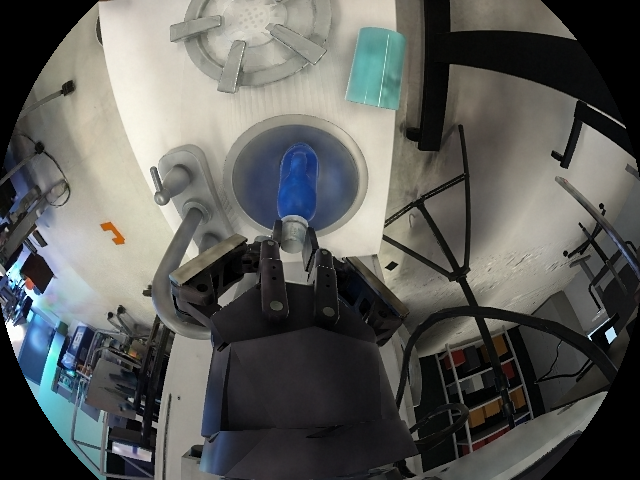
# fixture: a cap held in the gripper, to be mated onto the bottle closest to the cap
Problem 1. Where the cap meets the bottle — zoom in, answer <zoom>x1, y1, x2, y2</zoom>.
<zoom>250, 180, 350, 280</zoom>
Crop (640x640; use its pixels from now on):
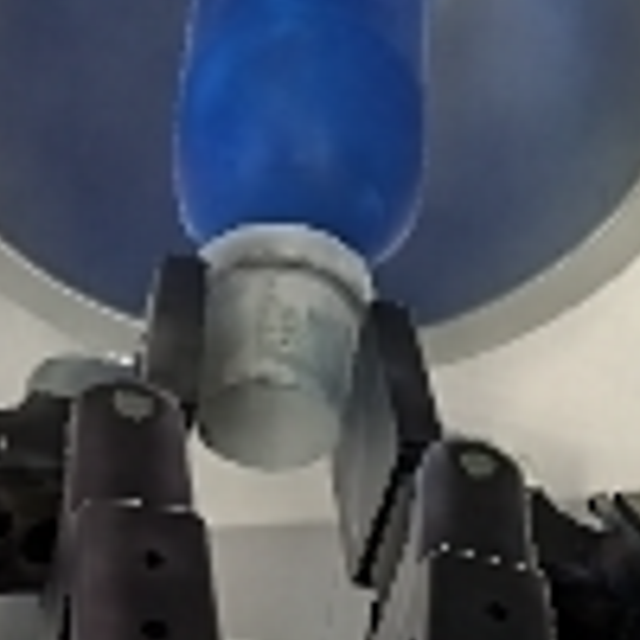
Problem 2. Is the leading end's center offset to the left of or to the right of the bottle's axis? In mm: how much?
1.9 mm left
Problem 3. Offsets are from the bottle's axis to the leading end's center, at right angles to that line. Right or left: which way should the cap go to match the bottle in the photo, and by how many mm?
Right, 1.9 mm
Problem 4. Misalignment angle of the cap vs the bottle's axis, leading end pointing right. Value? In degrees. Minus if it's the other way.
1.5
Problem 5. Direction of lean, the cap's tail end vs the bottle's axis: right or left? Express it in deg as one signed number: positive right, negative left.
-1.5
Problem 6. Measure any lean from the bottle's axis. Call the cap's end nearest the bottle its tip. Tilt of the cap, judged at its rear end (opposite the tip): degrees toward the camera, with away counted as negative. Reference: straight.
-6.5°
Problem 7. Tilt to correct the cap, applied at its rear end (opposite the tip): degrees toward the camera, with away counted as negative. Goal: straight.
6.5°
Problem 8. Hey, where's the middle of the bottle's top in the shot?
(298, 213)
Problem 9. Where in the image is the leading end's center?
(280, 288)
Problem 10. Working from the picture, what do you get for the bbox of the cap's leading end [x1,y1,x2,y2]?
[188, 221, 372, 349]
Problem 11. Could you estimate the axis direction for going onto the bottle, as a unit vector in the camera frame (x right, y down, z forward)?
[-0.05, -0.69, 0.72]
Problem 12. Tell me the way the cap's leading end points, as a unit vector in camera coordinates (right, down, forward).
[-0.01, -0.77, 0.64]
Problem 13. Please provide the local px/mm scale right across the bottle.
6.8
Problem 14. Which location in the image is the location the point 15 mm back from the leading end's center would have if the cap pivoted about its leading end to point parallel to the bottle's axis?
(275, 363)
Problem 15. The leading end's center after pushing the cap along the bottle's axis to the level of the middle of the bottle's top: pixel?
(284, 213)
